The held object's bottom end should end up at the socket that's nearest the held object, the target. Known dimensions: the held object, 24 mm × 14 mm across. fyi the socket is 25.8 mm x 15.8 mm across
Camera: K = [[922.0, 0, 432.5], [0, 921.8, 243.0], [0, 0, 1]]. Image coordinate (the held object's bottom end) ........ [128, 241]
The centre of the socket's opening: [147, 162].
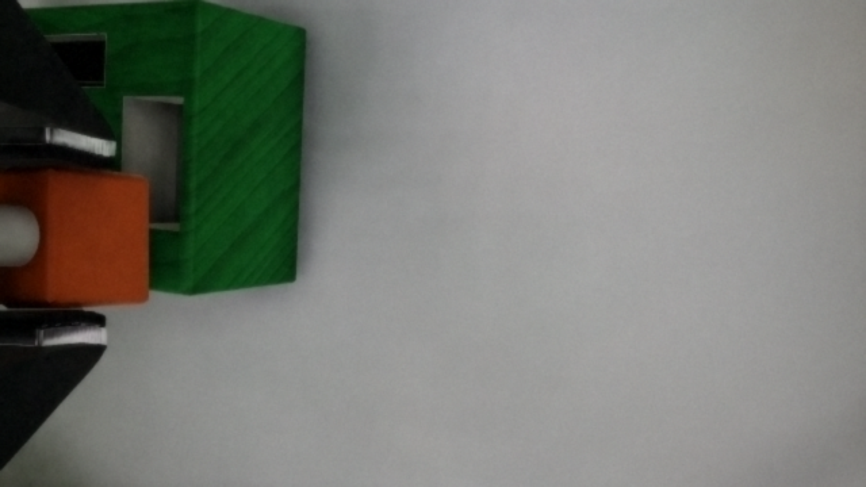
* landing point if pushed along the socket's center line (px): [161, 239]
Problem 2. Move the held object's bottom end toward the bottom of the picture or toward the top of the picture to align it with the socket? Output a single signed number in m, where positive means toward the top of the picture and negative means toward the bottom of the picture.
+0.0151
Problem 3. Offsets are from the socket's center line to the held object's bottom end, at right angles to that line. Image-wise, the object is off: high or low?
Low
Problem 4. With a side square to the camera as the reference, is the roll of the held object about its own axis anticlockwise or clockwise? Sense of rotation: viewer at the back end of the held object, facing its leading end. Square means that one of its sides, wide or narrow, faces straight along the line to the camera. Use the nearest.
anticlockwise
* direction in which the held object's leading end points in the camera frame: [0.45, 0.03, 0.89]
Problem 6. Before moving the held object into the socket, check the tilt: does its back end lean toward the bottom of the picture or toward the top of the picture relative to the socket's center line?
up
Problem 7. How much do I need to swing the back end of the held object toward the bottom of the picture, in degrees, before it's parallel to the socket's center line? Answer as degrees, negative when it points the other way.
+4
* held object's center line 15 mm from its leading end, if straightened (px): [62, 244]
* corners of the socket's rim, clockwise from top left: [119, 94], [181, 94], [177, 232], [115, 226]
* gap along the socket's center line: 0.0086 m
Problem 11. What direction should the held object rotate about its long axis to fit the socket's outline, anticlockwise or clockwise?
clockwise
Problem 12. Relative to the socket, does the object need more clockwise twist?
Yes.
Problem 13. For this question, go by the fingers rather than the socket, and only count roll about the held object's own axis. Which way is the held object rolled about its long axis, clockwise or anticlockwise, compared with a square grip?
anticlockwise
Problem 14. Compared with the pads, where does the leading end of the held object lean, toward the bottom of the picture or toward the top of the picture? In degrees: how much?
0°
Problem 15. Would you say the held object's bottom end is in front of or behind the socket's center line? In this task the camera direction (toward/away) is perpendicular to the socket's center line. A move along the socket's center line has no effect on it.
in front
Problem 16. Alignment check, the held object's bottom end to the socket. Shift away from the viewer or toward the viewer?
away
